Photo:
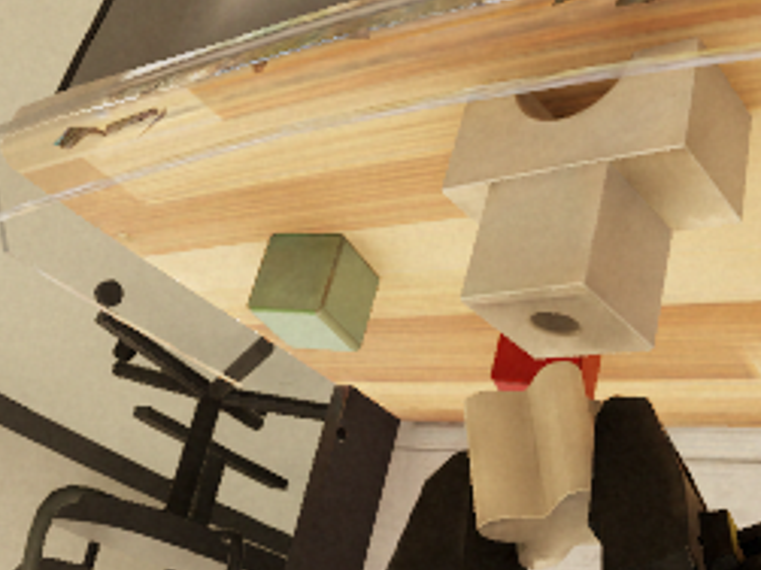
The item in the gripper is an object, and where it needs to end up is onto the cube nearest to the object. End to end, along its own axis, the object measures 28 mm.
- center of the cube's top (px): (557, 326)
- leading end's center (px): (540, 407)
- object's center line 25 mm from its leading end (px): (558, 518)
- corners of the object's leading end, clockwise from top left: (456, 399), (569, 353), (619, 414), (514, 454)
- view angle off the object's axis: 56°

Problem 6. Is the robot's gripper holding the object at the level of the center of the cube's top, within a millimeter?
no
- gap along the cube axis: 17.7 mm
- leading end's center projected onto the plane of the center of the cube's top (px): (557, 326)

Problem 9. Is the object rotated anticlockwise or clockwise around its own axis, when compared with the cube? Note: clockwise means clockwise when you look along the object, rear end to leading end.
clockwise

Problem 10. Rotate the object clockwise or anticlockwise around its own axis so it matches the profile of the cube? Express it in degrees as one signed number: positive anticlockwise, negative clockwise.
+7

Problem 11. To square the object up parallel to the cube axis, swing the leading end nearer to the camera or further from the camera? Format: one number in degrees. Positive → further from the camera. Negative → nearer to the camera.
-17

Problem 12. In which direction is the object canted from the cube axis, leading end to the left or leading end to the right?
left

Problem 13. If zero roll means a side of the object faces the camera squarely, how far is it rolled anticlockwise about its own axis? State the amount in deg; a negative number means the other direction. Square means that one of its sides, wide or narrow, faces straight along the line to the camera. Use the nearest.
+21
